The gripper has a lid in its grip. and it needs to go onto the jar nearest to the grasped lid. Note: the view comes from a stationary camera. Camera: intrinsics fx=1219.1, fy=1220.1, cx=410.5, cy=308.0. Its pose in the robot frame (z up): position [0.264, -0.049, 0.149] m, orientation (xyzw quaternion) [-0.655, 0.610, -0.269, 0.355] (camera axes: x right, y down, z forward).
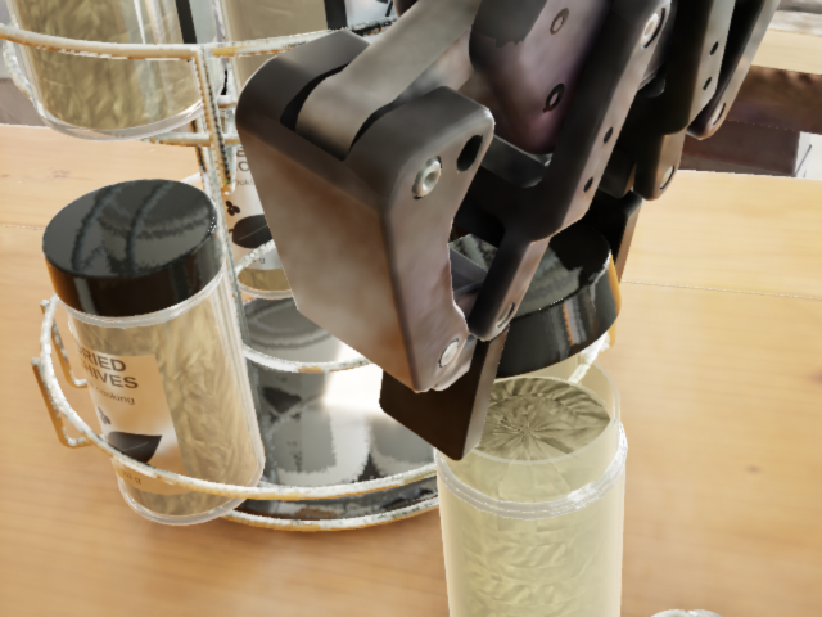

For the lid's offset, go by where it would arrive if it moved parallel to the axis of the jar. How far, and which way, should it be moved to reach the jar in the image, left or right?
2 mm right
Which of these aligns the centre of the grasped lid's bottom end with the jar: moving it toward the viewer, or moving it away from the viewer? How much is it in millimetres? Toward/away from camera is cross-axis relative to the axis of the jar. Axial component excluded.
1 mm toward
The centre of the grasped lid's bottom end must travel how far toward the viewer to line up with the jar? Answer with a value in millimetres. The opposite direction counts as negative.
1
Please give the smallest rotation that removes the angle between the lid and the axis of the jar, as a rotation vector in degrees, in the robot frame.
[12, -8, 0]
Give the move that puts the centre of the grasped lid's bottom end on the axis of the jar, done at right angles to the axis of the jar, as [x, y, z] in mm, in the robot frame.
[-0.5, -2.2, 0.0]
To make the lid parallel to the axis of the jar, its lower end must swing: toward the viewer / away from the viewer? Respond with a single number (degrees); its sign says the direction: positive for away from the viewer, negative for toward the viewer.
9
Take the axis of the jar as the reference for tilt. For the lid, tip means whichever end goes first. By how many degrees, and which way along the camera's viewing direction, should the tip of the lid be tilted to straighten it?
9° away from the camera
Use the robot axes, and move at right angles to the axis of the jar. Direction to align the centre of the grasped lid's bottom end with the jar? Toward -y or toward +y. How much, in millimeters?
2 mm -y
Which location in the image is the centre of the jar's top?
(528, 400)
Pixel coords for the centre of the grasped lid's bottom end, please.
(515, 320)
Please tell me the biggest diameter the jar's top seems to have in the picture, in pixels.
183
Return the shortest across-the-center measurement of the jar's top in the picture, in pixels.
121
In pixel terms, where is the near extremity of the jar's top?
(530, 465)
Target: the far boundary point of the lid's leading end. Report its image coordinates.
(516, 270)
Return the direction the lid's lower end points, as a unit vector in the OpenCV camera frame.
[0.27, 0.85, 0.45]
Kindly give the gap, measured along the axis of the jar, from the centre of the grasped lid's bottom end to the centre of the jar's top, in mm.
22
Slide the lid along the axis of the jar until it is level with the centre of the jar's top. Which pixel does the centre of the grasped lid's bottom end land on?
(518, 398)
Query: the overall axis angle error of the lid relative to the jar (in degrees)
15
